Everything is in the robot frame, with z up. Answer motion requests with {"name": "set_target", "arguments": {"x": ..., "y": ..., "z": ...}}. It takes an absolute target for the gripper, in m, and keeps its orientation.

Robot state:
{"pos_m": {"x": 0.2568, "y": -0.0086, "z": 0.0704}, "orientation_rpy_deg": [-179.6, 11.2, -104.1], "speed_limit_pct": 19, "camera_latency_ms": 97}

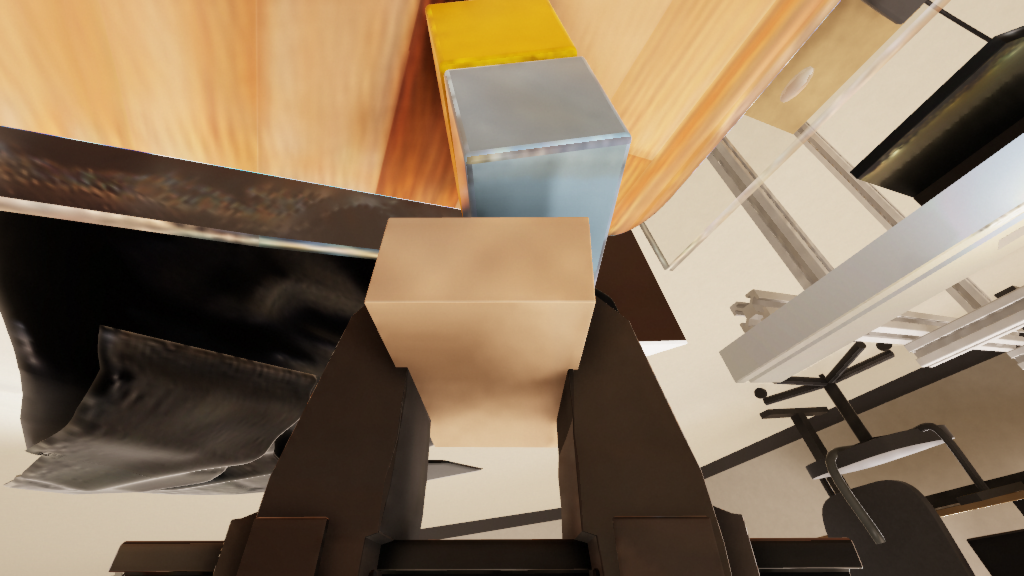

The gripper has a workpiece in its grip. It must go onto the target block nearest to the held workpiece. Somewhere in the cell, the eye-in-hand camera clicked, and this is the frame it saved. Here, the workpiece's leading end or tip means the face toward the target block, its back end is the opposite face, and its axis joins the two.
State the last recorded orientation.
[-179.6, 11.2, -104.1]
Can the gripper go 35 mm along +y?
{"name": "set_target", "arguments": {"x": 0.2568, "y": 0.0264, "z": 0.0704}}
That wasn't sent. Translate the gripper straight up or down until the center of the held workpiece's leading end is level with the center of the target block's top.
{"name": "set_target", "arguments": {"x": 0.2568, "y": -0.0086, "z": 0.0579}}
